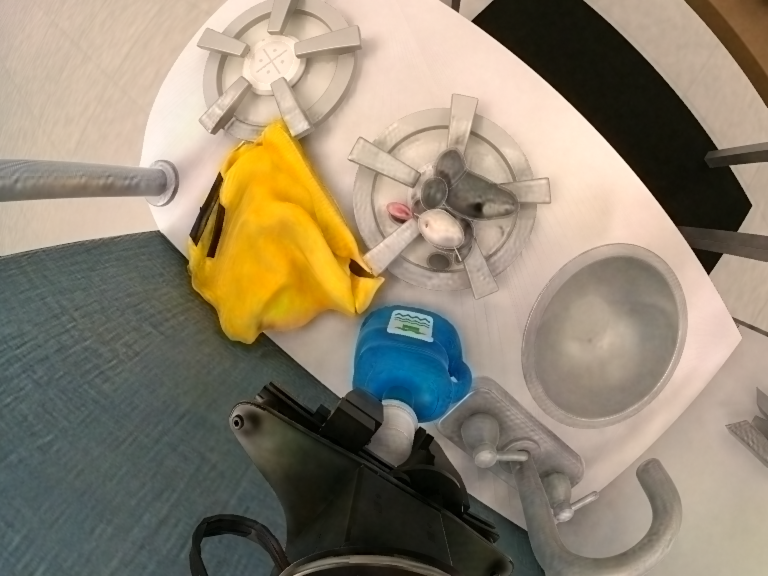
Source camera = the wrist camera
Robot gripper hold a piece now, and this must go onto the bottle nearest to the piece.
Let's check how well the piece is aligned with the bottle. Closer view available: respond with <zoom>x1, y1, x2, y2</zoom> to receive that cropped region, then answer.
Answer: <zoom>330, 380, 440, 490</zoom>
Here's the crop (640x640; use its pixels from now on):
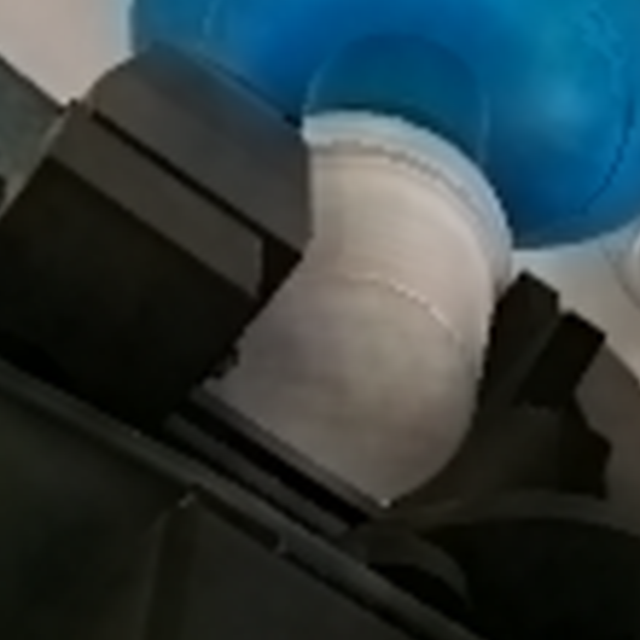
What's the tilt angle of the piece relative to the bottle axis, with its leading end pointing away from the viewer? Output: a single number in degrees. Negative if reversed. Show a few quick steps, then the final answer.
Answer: If it were straight, the piece would be seen about 33° from end-on
It's seen about 24° from end-on
Its tail end leans 33 - 24 = 9° toward the viewer, so its leading end points away from the viewer
=> 9
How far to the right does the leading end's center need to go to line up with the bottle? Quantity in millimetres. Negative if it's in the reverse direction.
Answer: 1.6
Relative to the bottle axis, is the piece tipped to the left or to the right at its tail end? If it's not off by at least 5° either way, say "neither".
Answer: neither
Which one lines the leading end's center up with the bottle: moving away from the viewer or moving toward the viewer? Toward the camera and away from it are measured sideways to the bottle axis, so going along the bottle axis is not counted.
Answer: toward
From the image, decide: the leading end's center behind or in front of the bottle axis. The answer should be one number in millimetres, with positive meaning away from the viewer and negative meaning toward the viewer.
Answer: 3.0
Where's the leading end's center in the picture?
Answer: x=350, y=256
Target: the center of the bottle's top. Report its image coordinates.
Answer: x=385, y=183
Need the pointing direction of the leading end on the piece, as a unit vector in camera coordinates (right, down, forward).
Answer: [0.06, -0.05, 1.00]
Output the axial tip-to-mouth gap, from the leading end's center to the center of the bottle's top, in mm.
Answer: 6.9 mm
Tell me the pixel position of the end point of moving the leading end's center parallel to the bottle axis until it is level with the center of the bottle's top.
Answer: x=359, y=211
